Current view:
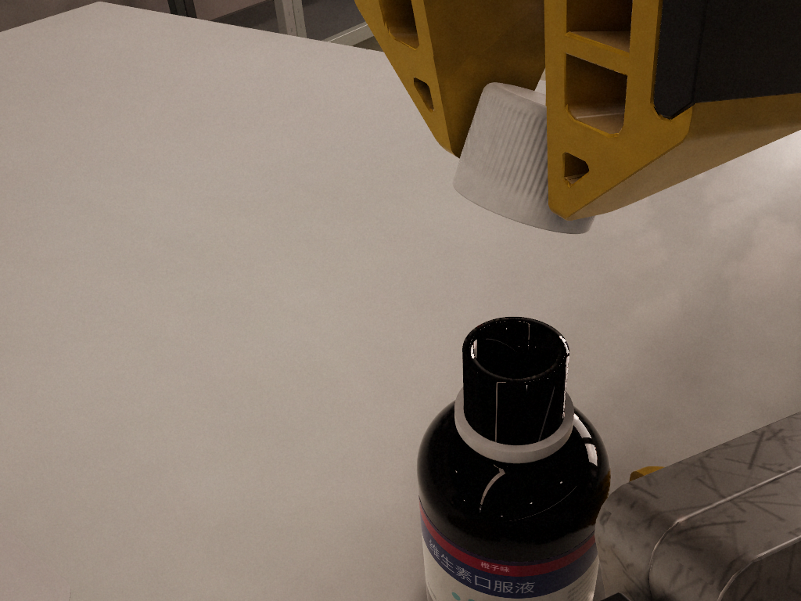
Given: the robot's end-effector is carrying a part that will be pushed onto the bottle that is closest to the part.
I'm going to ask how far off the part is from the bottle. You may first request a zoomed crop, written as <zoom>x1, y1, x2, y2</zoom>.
<zoom>290, 20, 710, 440</zoom>
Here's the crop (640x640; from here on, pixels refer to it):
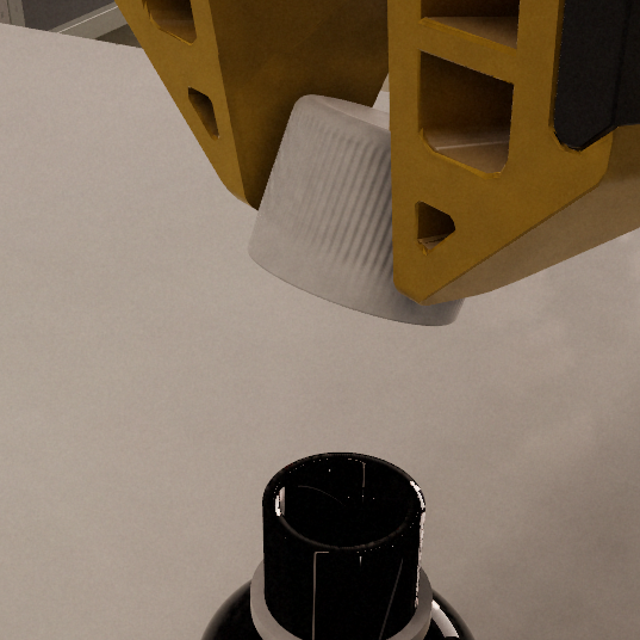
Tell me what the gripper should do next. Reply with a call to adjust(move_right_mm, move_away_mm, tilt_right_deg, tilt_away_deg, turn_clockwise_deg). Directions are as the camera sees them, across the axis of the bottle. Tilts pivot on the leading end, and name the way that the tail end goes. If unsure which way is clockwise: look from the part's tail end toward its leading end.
adjust(-0.2, 0.4, -18, -16, 0)
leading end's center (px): (351, 281)
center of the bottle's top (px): (343, 501)
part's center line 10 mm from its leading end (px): (379, 204)
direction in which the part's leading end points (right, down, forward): [-0.28, 0.88, 0.38]
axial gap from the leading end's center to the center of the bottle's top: 36.3 mm
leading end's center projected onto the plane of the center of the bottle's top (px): (344, 503)
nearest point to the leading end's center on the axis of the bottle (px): (349, 280)
